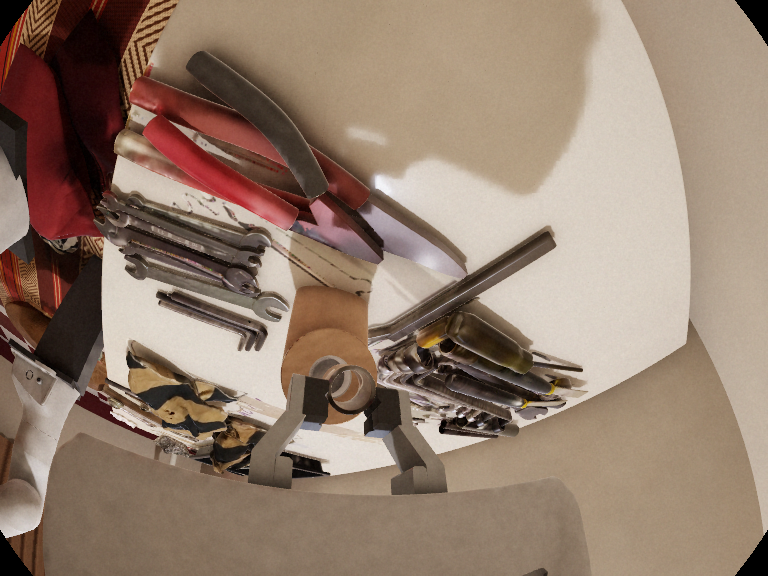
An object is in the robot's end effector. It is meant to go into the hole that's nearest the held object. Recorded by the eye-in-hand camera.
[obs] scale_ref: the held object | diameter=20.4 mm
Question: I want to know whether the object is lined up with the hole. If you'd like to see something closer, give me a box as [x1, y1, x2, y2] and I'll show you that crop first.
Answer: [280, 330, 380, 430]
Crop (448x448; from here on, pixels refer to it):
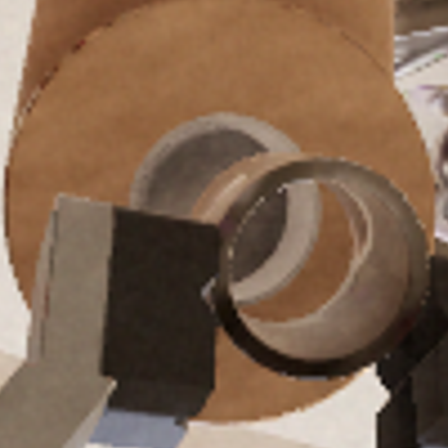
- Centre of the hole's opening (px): (225, 211)
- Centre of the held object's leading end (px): (278, 246)
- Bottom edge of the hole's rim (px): (225, 302)
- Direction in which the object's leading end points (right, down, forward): [-0.27, 0.22, 0.94]
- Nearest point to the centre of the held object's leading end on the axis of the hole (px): (278, 227)
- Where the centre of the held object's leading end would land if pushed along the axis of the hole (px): (225, 227)
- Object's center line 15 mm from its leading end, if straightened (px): (309, 257)

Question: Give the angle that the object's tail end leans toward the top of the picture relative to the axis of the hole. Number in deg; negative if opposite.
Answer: -1

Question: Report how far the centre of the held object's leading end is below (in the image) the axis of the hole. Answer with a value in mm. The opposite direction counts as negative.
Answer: 2

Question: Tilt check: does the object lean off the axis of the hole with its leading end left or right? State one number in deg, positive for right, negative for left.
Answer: 3

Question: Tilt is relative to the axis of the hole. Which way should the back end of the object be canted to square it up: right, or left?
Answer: It should be canted right.
